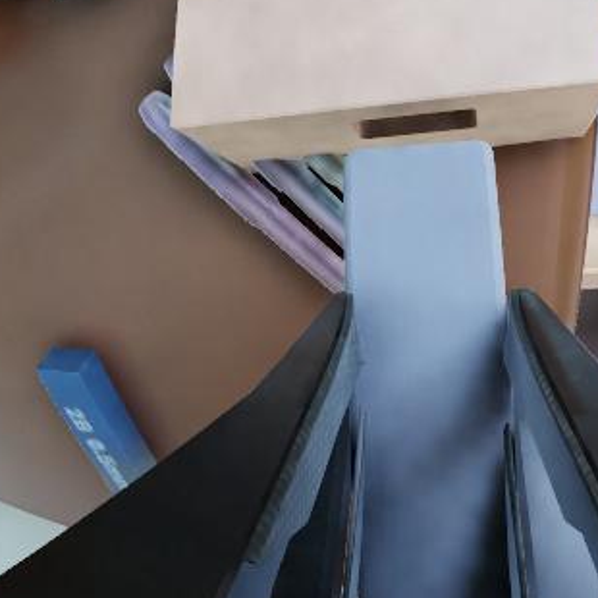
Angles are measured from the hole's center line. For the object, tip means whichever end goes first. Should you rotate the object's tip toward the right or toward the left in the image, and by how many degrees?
Toward the left, 2°

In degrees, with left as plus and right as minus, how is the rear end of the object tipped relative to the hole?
+2°

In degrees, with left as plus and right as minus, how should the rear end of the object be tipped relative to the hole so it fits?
-2°

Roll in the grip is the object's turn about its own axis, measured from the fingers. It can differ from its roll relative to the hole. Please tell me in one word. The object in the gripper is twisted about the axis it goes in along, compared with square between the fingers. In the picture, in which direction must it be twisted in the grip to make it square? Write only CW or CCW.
CW

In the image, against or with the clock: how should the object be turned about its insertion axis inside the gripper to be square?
with the clock

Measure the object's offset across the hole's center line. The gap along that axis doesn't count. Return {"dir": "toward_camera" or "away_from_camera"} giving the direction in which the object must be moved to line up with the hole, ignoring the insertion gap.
{"dir": "away_from_camera"}

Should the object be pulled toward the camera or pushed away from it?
pushed

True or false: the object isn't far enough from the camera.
True

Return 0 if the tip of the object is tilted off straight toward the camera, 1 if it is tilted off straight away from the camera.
1
